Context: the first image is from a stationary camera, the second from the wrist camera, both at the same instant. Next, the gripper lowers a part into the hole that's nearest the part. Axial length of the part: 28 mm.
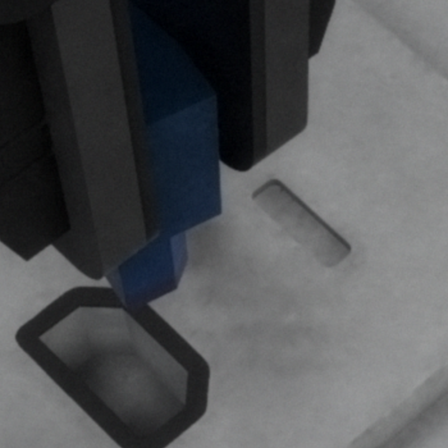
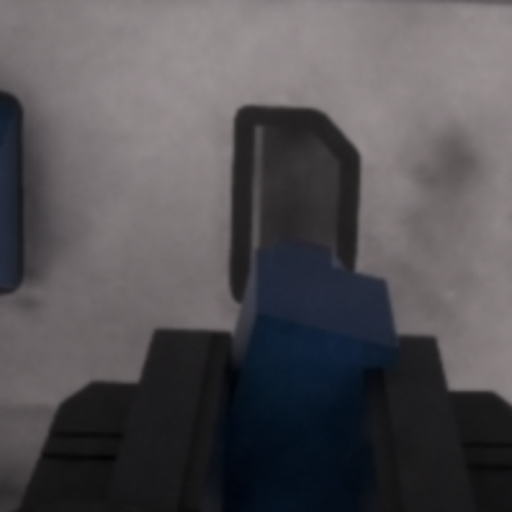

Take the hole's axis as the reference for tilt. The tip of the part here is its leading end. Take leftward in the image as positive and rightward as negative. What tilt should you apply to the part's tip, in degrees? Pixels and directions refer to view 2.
-4°

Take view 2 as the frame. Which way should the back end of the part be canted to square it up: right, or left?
It should be canted left.

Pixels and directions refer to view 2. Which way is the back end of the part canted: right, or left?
It's canted right.

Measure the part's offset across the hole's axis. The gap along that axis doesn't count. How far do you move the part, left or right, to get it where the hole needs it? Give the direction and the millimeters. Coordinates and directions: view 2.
3 mm left

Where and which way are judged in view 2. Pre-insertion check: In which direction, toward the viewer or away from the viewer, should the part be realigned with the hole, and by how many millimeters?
Toward the viewer, 3 mm
